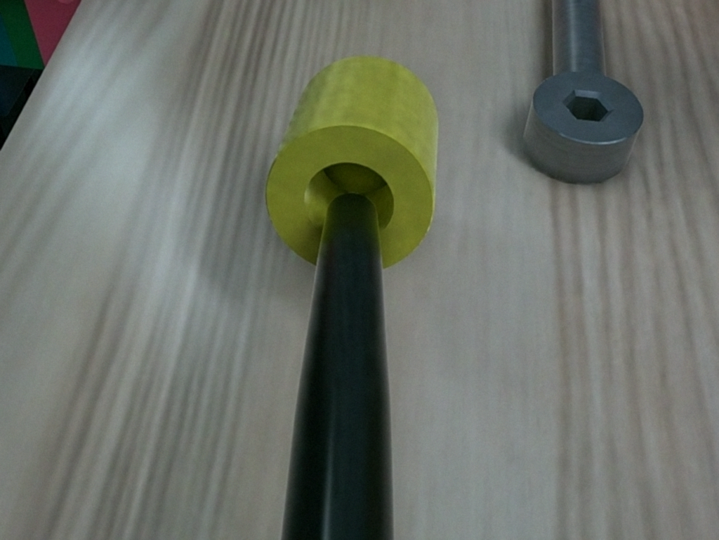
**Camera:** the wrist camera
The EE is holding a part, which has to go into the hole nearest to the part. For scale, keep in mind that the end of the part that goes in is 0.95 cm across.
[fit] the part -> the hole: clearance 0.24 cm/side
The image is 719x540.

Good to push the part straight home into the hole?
Not yet. Tilt the part's tail end 5° left and 3° towards the camera, pivoting on its leading end. Then push it straight in.
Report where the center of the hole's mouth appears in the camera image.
(349, 203)
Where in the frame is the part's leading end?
(351, 208)
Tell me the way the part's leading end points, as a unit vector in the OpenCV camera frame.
[0.02, -0.59, 0.81]
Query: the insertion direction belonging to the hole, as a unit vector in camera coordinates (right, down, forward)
[0.10, -0.54, 0.84]
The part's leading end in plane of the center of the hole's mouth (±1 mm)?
Yes
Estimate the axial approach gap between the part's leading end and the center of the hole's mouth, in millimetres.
0.4
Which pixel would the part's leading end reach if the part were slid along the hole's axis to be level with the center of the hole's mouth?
(352, 206)
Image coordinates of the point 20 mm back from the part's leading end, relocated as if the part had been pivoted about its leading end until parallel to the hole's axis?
(336, 277)
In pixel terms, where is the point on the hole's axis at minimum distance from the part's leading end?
(348, 204)
